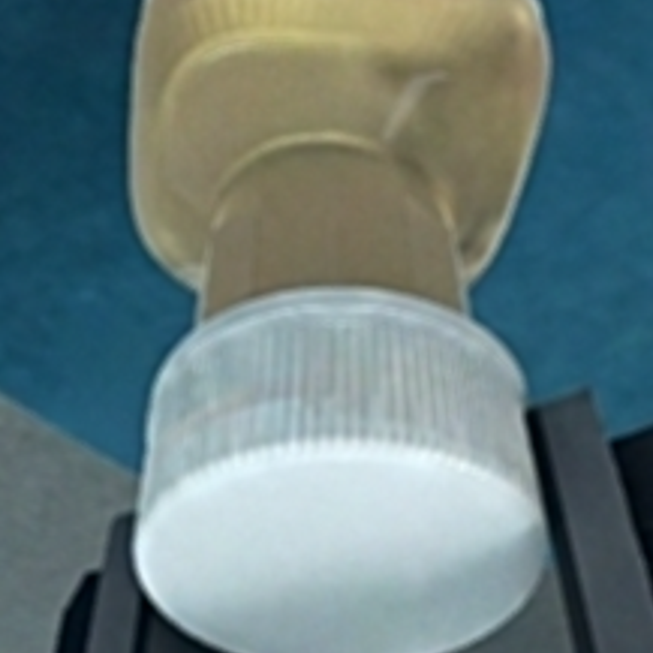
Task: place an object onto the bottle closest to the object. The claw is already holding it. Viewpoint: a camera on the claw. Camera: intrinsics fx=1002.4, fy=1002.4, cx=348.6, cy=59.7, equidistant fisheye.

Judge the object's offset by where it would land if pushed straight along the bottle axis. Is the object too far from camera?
No

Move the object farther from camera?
Yes

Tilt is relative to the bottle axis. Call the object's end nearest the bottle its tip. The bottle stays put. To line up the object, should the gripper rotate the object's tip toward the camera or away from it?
Rotate the tip 7° toward the camera.

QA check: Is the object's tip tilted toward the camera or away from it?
The tip is tilted 7° away from the camera.
